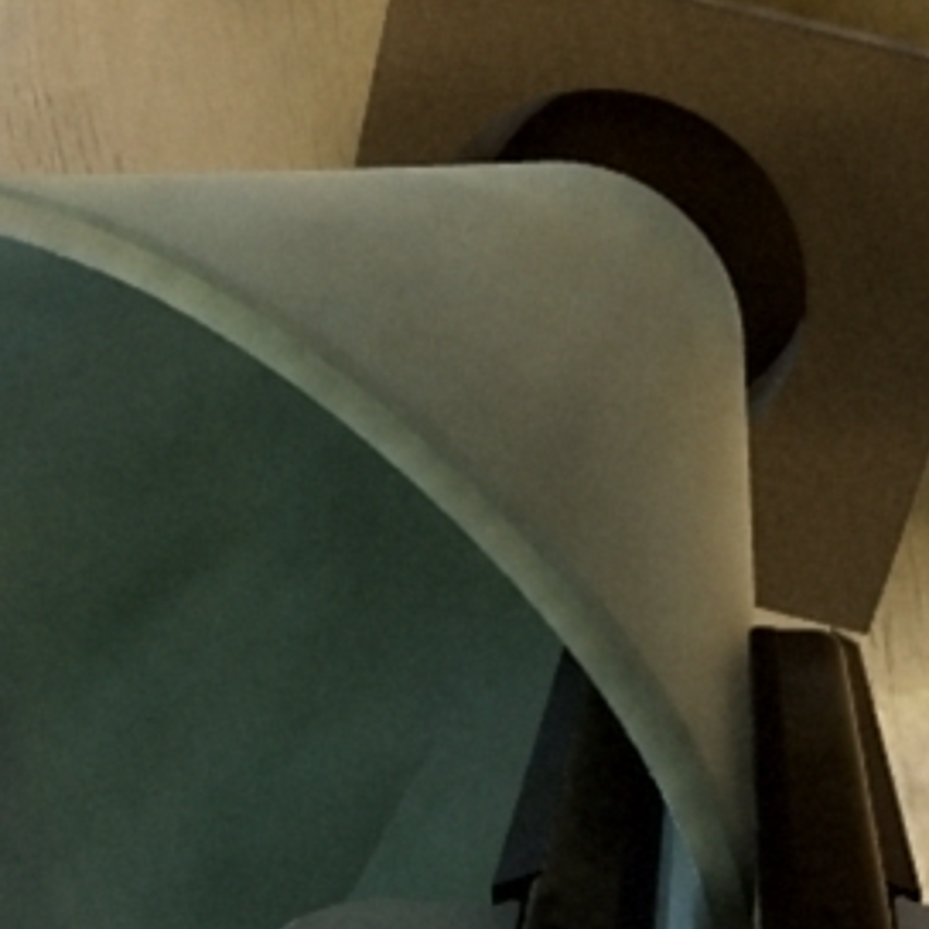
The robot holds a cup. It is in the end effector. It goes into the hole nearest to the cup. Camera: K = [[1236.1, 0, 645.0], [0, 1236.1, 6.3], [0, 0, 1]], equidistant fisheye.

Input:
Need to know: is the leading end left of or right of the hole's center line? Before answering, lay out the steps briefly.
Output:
Leading end at (564, 337), hole at (603, 290)
Gap along the axis ≈ 19.5 mm
Pushed straight in, it lands at (593, 307)
Its miss has a component of 9.8 px left
Scale that way ≈ 5.89 px/mm
Offset = 9.8 / 5.89 = 1.7 mm
So: left

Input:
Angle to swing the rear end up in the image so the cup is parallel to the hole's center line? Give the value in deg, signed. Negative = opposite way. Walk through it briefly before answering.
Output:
Leading end at (564, 337)
50 mm back along its center line: (453, 455)
If it were straight, that would be at (456, 450)
The difference has a component of 5.9 px down in the image
At about 8.07 px/mm, that's 5.9 / 8.07 = 0.7 mm
Its rear end leans asin(0.7 / 50) = 1° that way, so its leading end points up in the image
So: 1

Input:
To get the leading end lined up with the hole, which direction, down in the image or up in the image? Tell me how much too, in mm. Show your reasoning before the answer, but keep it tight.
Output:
Leading end at (564, 337), hole at (603, 290)
Gap along the axis ≈ 19.5 mm
Pushed straight in, it lands at (593, 307)
Its miss has a component of 17.5 px down in the image
Scale that way ≈ 5.81 px/mm
Offset = 17.5 / 5.81 = 3.0 mm
So: 3.0 mm up

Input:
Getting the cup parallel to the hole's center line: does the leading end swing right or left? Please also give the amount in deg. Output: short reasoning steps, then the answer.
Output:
Leading end at (564, 337)
50 mm back along its center line: (453, 455)
If it were straight, that would be at (456, 450)
The difference has a component of 3.4 px left
At about 8.35 px/mm, that's 3.4 / 8.35 = 0.4 mm
Its rear end leans asin(0.4 / 50) = 0° that way
So: 0°

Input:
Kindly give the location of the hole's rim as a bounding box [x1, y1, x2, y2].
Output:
[413, 88, 806, 476]

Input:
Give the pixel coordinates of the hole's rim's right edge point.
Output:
(806, 297)

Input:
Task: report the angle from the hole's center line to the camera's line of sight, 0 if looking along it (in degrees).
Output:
18

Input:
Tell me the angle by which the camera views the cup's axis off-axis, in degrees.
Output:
22
